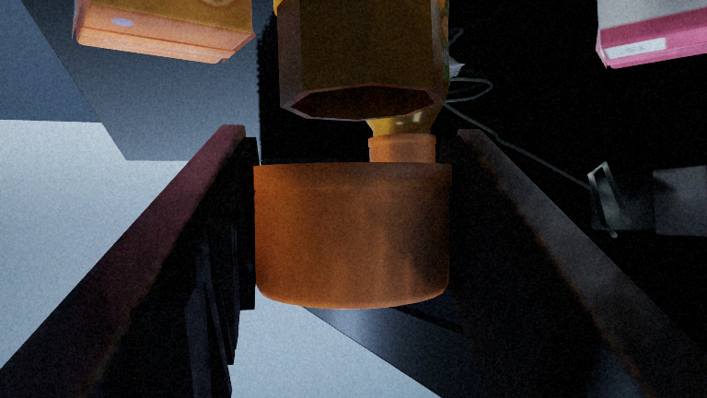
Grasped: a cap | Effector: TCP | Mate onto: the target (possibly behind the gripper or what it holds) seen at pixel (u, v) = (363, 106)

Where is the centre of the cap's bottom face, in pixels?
[351, 166]
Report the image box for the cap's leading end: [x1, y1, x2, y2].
[250, 162, 450, 170]
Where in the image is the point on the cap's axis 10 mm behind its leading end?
[351, 230]
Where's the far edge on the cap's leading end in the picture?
[352, 169]
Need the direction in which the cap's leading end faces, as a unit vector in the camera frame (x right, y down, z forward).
[-0.01, -1.00, -0.03]
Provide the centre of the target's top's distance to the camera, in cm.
7.8 cm
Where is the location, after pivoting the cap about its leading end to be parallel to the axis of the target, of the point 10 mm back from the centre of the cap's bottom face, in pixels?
[353, 230]
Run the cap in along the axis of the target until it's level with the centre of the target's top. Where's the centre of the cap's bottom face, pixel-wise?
[349, 107]
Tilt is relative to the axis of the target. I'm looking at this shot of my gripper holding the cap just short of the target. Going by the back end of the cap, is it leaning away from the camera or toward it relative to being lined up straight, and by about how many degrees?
Away from the camera, 3.1°
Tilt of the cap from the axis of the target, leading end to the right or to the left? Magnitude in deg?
1.3° right
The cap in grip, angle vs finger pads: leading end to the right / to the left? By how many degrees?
1.5° left
